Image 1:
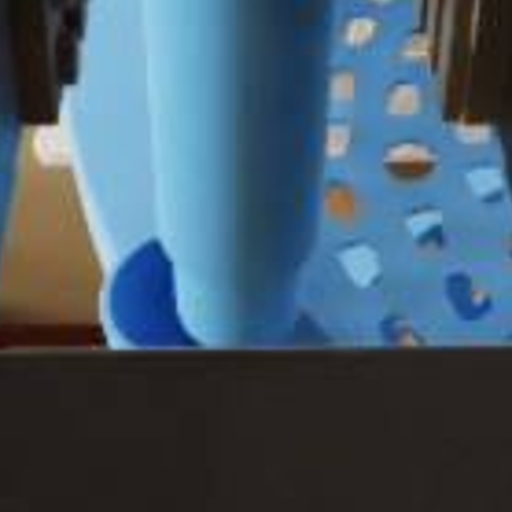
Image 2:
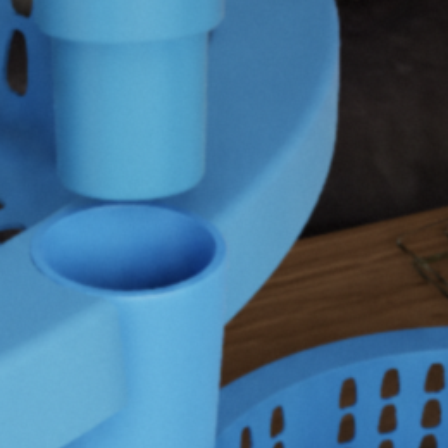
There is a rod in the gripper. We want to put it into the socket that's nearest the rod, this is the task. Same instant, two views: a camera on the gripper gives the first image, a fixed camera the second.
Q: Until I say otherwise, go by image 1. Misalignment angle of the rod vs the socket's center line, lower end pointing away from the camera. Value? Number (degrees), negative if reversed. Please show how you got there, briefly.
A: Lower end at (238, 299)
50 mm back along its center line: (240, 48)
If it were straight, that would be at (178, 39)
The difference has a component of 21.4 px nearer to the camera
At about 6.14 px/mm, that's 21.4 / 6.14 = 3.5 mm
Its upper end leans asin(3.5 / 50) = 4° that way, so its lower end points further from the camera
=> +4
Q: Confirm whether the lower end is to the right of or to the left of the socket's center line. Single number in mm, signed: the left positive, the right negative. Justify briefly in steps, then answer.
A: Lower end at (238, 299), socket at (177, 290)
Gap along the axis ≈ 3.3 mm
Pushed straight in, it lands at (242, 313)
Its miss has a component of 57.1 px to the right
Scale that way ≈ 7.1 px/mm
Offset = 57.1 / 7.1 = 8.0 mm
=> -8.0
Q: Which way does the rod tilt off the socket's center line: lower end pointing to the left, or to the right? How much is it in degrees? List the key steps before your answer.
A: Lower end at (238, 299)
50 mm back along its center line: (240, 48)
If it were straight, that would be at (178, 39)
The difference has a component of 56.8 px to the right
At about 8.73 px/mm, that's 56.8 / 8.73 = 6.5 mm
Its upper end leans asin(6.5 / 50) = 7° that way, so its lower end points to the left
=> left, 7°
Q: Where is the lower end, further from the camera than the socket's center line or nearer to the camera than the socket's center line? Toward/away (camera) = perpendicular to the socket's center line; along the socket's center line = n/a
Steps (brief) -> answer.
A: Image 1: lower end at (238, 299), socket at (177, 290)
Image 2: lower end at (131, 177), socket at (127, 245)
Let g be the gap along the axis, d the offset away from image 1's camera, and s the offset to the right in image 1
s ≈ 8.0 mm
In image 1 it looks -3.7 mm out along the axis: 0.59 g + 0.81 d - 0.03 s = -3.7
In image 2 it looks 8.0 mm out along the axis: 0.87 g - 0.3 d + 0.38 s = 8.0
Solving: g = 3.4 mm, d = -6.7 mm
=> nearer
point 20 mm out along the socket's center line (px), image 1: (152, 201)
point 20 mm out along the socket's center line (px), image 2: (129, 79)
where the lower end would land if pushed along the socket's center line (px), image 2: (130, 202)
